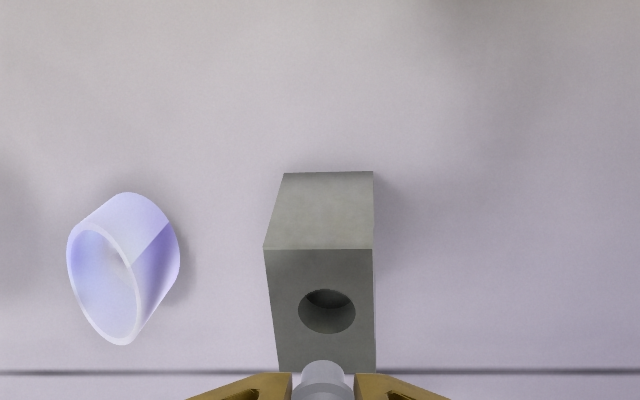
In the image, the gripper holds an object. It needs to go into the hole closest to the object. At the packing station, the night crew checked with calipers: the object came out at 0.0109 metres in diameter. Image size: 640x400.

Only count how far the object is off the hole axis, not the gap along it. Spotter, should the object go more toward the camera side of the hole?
No
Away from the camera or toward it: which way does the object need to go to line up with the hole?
away
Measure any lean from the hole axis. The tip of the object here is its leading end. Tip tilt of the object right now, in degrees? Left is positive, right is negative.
+4°
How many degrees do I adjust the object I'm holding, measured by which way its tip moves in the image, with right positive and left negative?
4°
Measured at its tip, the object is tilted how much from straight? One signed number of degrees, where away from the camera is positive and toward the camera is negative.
+4°
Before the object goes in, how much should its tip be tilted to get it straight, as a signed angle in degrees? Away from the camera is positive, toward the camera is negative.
-4°
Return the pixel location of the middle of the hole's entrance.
(326, 312)
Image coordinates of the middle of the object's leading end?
(322, 376)
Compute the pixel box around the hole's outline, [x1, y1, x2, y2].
[297, 289, 355, 333]
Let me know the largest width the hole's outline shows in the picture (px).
58 px
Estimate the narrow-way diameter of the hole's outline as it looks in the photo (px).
44 px
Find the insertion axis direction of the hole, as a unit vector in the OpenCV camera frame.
[0.08, -0.50, 0.86]
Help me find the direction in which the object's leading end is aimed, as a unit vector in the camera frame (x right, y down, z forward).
[0.01, -0.44, 0.90]
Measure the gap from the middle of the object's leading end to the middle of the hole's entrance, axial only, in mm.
20.1 mm
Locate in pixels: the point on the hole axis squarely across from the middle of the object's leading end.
(318, 389)
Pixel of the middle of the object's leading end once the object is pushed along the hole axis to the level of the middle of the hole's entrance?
(330, 300)
